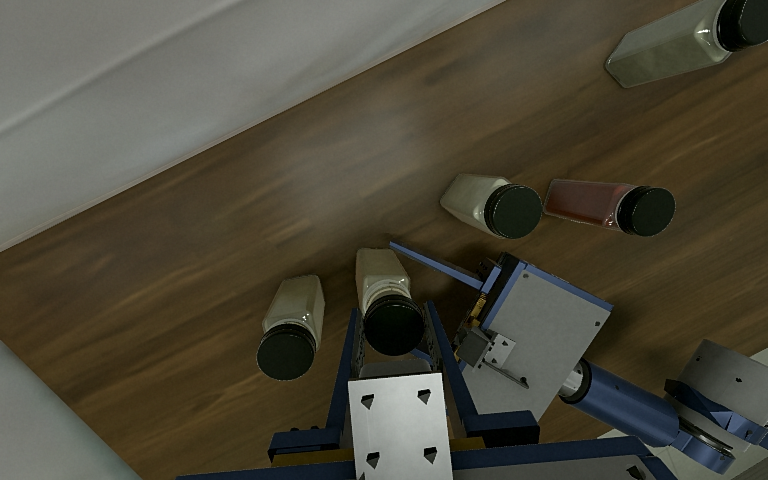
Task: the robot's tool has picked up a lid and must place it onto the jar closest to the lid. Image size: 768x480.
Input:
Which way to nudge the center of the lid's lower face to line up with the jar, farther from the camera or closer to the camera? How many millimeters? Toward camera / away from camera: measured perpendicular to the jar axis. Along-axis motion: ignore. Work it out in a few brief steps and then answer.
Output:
Leading end at [393, 320], jar at [389, 309]
Gap along the axis ≈ 17.5 mm
Pushed straight on, it lands at [389, 308]
Its miss has a component of 0.8 px closer to the camera
Scale that way ≈ 1.18 px/mm
Offset = 0.8 / 1.18 = 0.7 mm
=> farther, 0.7 mm

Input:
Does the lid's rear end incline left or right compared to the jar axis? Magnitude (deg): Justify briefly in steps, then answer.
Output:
Leading end at [393, 320]
10 mm back along its center line: [394, 328]
If it were straight, that would be at [396, 328]
The difference has a component of 1.8 px left
At about 1.5 px/mm, that's 1.8 / 1.5 = 1.2 mm
Its rear end leans asin(1.2 / 10) = 7° that way, so its leading end points right
=> left, 7°

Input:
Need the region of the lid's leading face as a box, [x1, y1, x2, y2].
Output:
[364, 293, 423, 346]

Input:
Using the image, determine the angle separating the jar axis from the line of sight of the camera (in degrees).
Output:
30°

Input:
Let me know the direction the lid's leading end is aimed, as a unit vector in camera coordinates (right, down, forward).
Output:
[-0.02, -0.27, 0.96]

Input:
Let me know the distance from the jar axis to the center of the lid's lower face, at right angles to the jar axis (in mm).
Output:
0.7 mm
